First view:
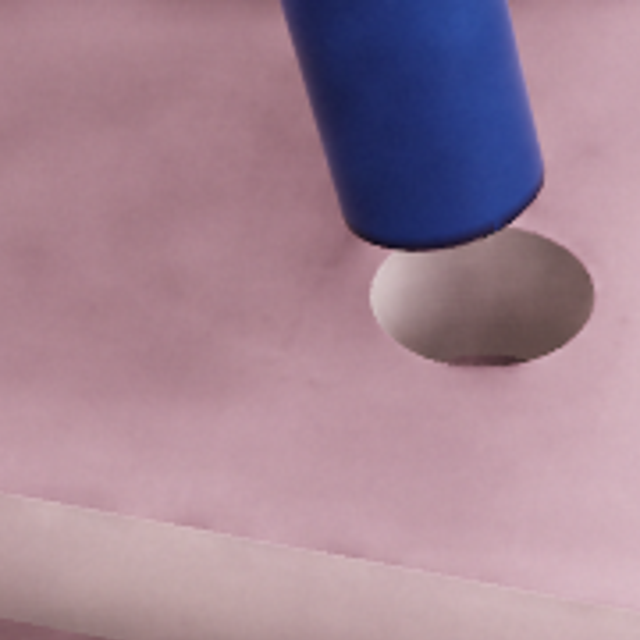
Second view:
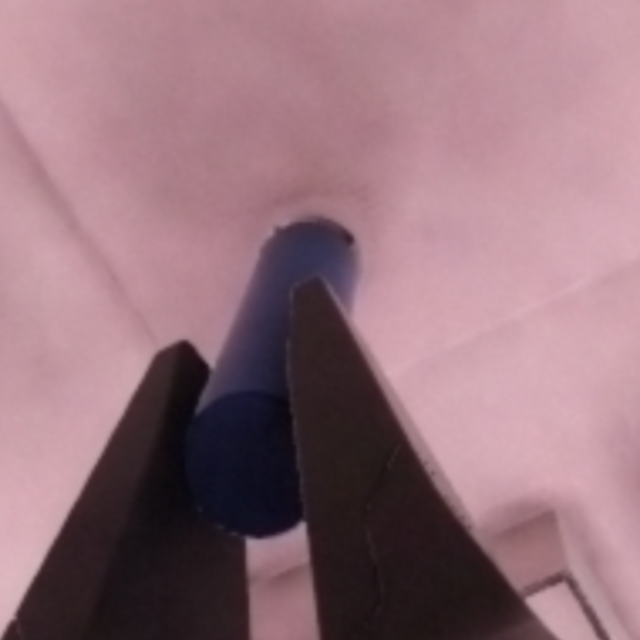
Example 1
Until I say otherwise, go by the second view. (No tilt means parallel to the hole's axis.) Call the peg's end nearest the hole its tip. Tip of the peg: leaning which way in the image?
Right
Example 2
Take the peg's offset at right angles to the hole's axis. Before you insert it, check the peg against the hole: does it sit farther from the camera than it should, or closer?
Closer
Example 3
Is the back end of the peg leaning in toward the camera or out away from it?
toward
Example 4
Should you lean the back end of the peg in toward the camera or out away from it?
away
